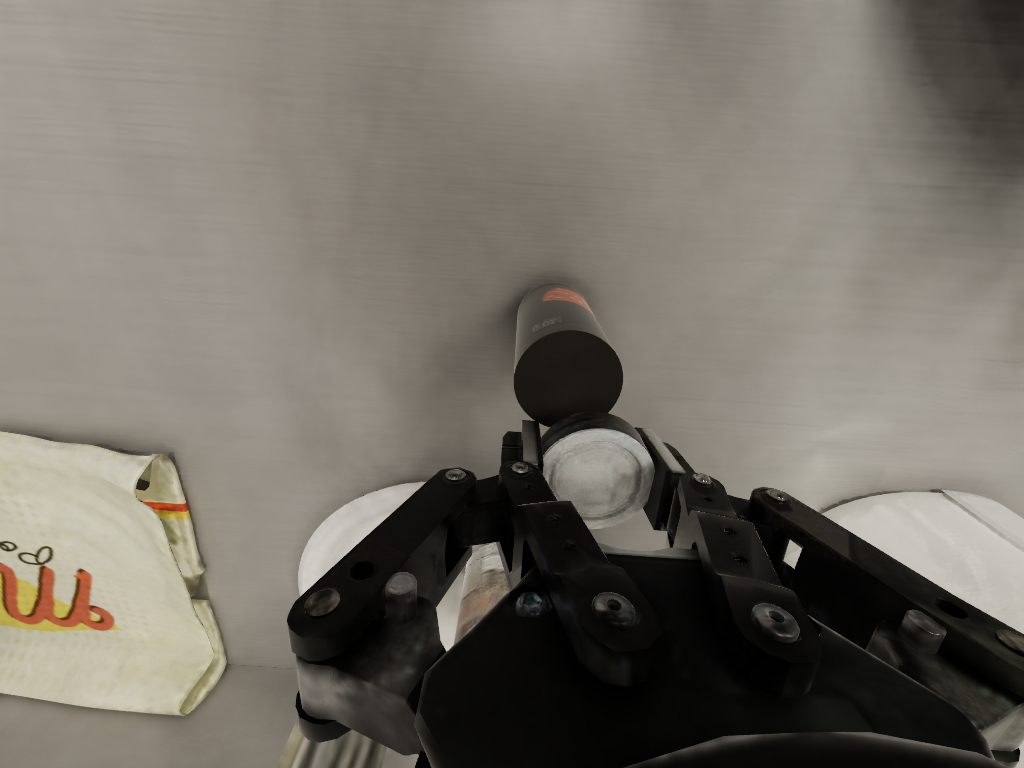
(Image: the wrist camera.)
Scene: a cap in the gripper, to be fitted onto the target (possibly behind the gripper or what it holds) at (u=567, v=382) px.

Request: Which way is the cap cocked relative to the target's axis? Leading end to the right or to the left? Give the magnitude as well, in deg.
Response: left, 1°
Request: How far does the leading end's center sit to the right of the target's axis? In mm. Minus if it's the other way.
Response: 1
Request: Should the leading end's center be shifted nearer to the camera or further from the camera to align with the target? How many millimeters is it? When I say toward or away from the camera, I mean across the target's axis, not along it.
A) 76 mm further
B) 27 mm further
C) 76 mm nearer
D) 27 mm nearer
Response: D
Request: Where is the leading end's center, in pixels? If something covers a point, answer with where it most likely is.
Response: (589,461)
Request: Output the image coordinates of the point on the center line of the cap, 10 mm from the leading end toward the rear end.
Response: (593,477)
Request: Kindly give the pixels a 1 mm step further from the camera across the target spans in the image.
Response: 2.5
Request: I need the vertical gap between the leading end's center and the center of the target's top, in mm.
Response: 13 mm
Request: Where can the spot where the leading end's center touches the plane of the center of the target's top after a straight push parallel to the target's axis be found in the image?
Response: (584,441)
